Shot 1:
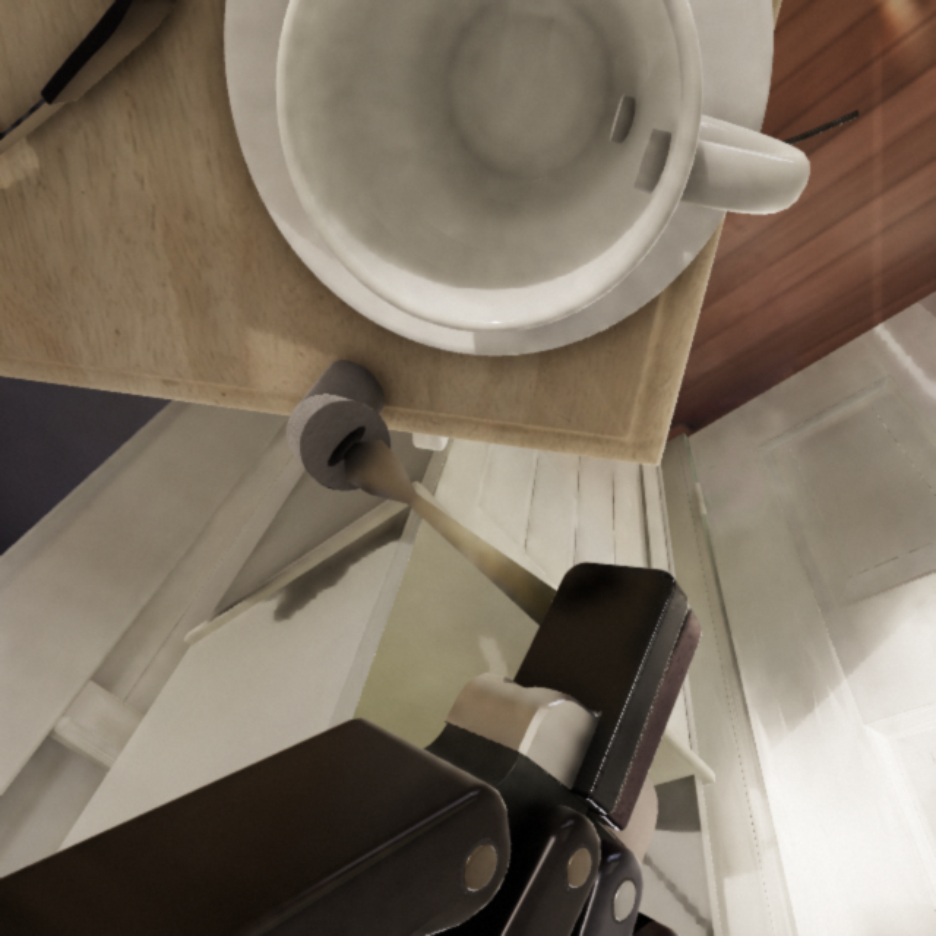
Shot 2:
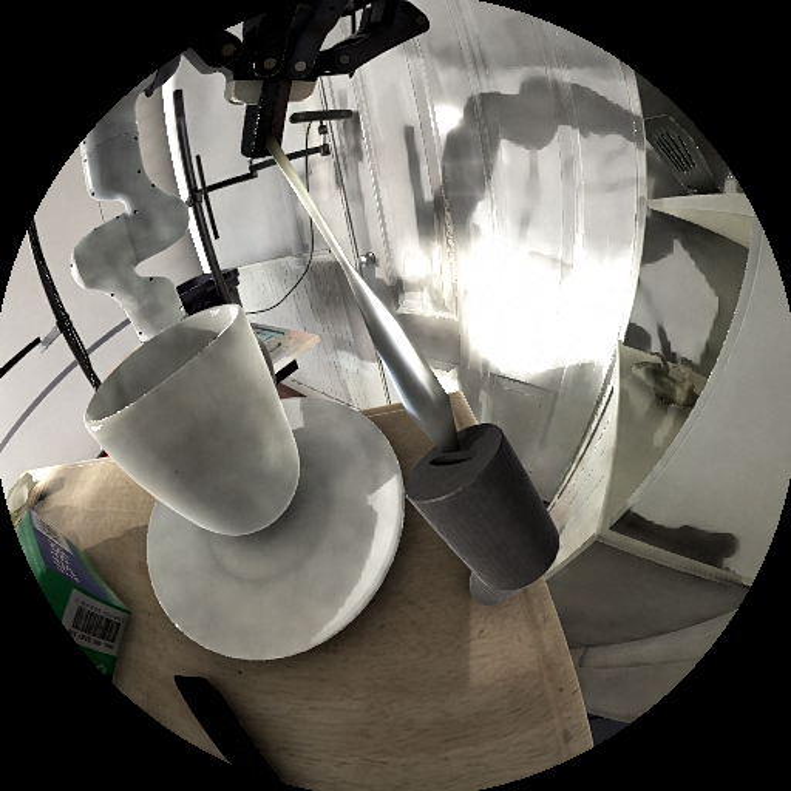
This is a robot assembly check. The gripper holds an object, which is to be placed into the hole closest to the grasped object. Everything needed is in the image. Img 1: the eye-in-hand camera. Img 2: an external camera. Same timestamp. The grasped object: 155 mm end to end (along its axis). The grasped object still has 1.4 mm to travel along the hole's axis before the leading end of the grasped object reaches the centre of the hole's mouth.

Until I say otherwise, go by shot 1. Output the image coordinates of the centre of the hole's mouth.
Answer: [346, 446]
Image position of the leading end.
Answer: [350, 449]
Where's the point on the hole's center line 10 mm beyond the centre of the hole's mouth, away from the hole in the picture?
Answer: [351, 449]
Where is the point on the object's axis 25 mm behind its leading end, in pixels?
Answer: [371, 466]
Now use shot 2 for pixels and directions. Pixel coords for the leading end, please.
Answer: [451, 451]
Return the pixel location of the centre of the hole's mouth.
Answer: [451, 459]
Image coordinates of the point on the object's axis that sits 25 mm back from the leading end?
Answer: [410, 376]
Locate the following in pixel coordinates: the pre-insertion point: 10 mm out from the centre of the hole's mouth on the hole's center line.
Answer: [432, 432]
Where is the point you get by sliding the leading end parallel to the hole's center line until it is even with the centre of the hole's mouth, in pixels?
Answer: [453, 455]
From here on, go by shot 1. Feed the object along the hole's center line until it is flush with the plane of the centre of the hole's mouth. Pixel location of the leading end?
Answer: [349, 449]
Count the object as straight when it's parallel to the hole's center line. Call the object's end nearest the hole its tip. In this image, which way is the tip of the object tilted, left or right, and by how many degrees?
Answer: Left, 5.2 degrees
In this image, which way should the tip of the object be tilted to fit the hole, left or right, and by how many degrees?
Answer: Right, 5.2 degrees
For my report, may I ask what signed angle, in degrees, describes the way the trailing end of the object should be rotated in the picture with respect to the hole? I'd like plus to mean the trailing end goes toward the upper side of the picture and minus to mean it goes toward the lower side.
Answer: +6.1°
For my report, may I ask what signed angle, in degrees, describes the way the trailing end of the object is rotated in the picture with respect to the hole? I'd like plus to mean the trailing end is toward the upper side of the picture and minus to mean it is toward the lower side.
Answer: -6.1°
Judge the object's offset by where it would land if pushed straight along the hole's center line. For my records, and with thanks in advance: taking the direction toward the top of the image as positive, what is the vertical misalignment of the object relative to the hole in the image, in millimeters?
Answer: -1.2 mm
